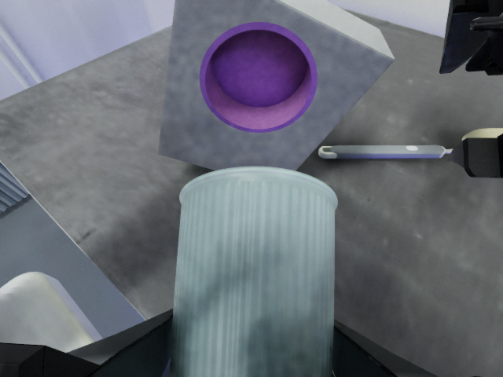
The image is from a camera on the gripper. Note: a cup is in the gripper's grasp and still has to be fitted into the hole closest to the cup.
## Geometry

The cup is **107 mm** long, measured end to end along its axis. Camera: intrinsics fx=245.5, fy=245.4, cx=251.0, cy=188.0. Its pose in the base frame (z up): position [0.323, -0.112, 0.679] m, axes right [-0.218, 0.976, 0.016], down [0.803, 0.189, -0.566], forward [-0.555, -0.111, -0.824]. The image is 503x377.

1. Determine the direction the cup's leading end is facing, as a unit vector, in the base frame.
[-0.98, -0.17, 0.14]

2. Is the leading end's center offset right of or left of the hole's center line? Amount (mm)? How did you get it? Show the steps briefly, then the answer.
Leading end at (256, 205), hole at (257, 88)
Gap along the axis ≈ 107.7 mm
Pushed straight in, it lands at (263, 88)
Its miss has a component of 6.1 px right
Scale that way ≈ 1.26 px/mm
Offset = 6.1 / 1.26 = 4.8 mm
So: right, 4.8 mm

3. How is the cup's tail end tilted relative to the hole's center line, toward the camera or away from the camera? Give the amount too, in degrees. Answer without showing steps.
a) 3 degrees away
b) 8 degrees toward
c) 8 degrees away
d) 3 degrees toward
c

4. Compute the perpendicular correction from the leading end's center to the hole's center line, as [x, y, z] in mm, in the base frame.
[0.8, -4.8, 0.1]

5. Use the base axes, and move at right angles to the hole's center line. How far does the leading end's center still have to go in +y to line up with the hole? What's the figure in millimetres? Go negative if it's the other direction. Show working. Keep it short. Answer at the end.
Move right ≈ -4.9 mm, along [-0.16, 0.99, -0.02]
Move away from the camera ≈ 0.0 mm, along [0.00, -0.02, -1.00]
y: -4.9 × 0.99 + 0.0 × -0.02 = -4.9 mm
So: -4.9

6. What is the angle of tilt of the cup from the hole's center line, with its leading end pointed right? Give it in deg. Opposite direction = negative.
-1

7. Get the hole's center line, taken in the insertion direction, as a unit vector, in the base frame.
[-0.99, -0.16, 0.00]

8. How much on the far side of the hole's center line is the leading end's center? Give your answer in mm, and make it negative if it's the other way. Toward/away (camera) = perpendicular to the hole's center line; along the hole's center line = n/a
0.0

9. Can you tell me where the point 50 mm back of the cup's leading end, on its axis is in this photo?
(252, 306)

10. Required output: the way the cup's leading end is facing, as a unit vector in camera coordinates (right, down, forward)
[0.05, -0.90, 0.44]

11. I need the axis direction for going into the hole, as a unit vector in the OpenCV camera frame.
[0.06, -0.82, 0.57]

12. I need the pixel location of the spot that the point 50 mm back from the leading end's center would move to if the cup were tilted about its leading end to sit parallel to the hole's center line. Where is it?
(251, 304)

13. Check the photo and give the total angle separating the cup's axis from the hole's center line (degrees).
8 degrees
